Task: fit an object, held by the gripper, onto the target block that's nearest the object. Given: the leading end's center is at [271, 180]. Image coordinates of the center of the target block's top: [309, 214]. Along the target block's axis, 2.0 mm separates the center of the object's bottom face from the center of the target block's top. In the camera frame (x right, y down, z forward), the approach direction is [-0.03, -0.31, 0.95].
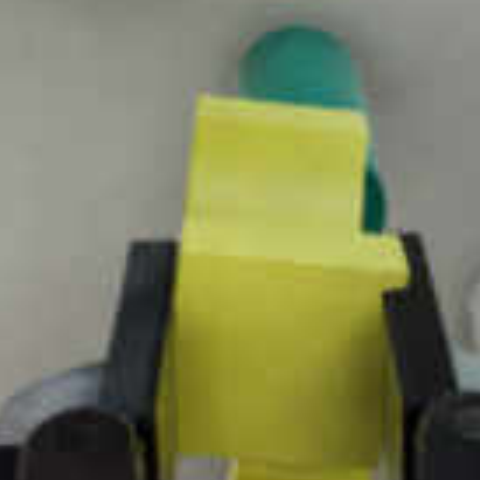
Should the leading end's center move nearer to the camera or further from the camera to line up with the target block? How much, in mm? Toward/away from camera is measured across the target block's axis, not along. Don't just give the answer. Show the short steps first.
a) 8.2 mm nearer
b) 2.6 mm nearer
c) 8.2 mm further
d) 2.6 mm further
Leading end at [271, 180], target block at [309, 214]
Gap along the axis ≈ 2.0 mm
Pushed straight on, it lands at [271, 175]
Its miss has a component of 41.0 px nearer to the camera
Scale that way ≈ 4.97 px/mm
Offset = 41.0 / 4.97 = 8.2 mm
Answer: c

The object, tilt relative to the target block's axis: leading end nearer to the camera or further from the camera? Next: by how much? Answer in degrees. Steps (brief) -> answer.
Leading end at [271, 180]
50 mm back along its center line: [280, 321]
If it were straight, that would be at [275, 352]
The difference has a component of 29.3 px nearer to the camera
At about 6.23 px/mm, that's 29.3 / 6.23 = 4.7 mm
Its rear end leans asin(4.7 / 50) = 5° that way, so its leading end points further from the camera
Answer: Further, 5 degrees

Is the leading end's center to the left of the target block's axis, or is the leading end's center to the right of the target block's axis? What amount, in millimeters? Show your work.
Leading end at [271, 180], target block at [309, 214]
Gap along the axis ≈ 2.0 mm
Pushed straight on, it lands at [271, 175]
Its miss has a component of 35.5 px to the left
Scale that way ≈ 5.57 px/mm
Offset = 35.5 / 5.57 = 6.4 mm
Answer: Left, 6.4 mm

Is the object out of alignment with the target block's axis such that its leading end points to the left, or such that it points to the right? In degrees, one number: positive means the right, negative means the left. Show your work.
Leading end at [271, 180]
50 mm back along its center line: [280, 321]
If it were straight, that would be at [275, 352]
The difference has a component of 6.3 px to the right
At about 7.28 px/mm, that's 6.3 / 7.28 = 0.9 mm
Its rear end leans asin(0.9 / 50) = 1° that way, so its leading end points to the left
Answer: -1

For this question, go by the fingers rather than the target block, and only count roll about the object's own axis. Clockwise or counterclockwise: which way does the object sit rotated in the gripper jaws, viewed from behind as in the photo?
Clockwise

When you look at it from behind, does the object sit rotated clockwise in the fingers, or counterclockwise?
clockwise
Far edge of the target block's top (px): [312, 282]
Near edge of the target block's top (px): [305, 143]
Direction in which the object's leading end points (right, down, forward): [-0.04, -0.22, 0.97]
